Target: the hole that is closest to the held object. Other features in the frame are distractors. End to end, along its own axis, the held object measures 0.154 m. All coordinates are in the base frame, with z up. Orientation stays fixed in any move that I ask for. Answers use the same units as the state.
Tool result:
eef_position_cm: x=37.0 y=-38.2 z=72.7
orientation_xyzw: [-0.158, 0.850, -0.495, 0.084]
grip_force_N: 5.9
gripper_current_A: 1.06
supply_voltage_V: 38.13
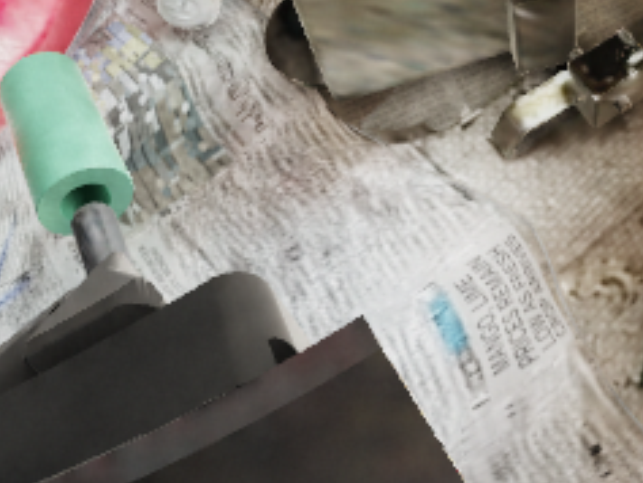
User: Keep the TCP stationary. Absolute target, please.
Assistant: x=37.0 y=-38.2 z=72.7
